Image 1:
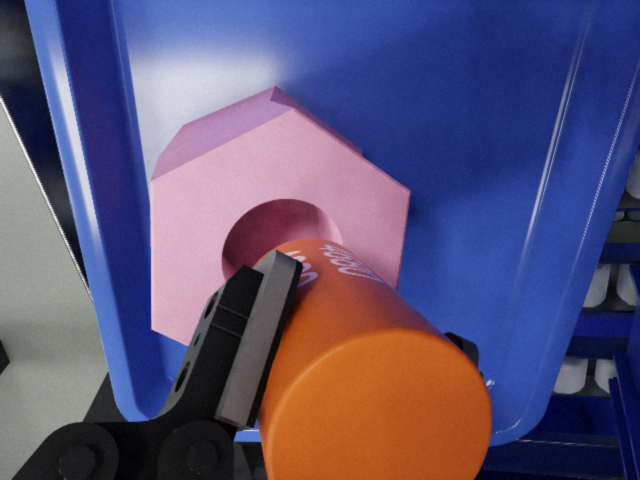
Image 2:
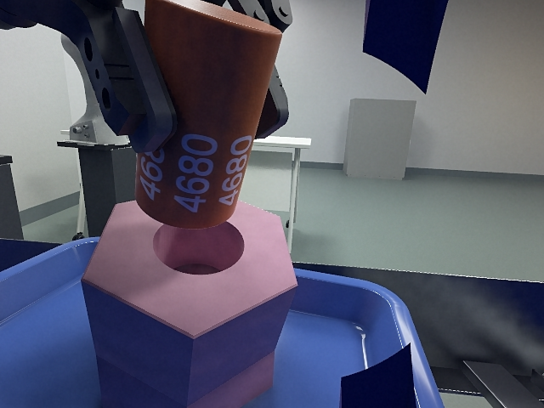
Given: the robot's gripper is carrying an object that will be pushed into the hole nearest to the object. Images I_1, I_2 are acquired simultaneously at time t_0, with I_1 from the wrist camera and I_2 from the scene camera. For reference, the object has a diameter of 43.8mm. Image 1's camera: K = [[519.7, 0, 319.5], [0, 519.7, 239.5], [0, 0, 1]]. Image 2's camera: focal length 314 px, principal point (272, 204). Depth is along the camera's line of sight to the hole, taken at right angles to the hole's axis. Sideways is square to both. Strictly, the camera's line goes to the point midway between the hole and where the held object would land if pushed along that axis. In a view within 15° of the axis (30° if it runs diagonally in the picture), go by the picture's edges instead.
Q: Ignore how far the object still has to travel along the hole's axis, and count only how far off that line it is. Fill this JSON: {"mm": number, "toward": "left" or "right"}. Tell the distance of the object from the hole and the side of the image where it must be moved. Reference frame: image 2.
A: {"mm": 7, "toward": "right"}
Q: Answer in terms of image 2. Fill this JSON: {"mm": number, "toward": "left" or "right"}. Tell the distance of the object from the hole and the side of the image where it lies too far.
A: {"mm": 7, "toward": "left"}
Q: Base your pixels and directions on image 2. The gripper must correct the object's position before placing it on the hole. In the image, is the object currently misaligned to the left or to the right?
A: To the left
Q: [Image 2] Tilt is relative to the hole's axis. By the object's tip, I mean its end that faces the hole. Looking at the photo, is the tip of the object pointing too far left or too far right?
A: It's pointing too far left.
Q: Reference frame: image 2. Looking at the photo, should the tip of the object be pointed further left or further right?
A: It should be pointed further right.
